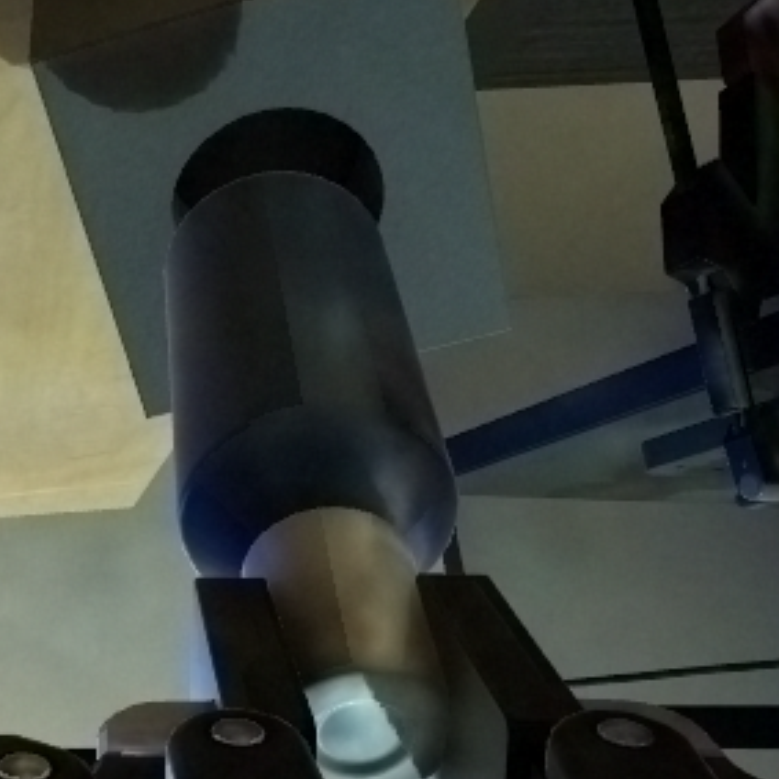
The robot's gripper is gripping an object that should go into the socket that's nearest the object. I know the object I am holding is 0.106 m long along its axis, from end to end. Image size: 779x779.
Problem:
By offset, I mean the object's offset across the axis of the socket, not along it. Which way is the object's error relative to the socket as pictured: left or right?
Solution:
Left
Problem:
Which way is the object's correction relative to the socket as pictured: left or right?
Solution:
Right
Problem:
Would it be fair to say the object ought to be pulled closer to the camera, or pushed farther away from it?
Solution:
pushed
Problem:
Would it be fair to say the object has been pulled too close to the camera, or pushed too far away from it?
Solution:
pulled
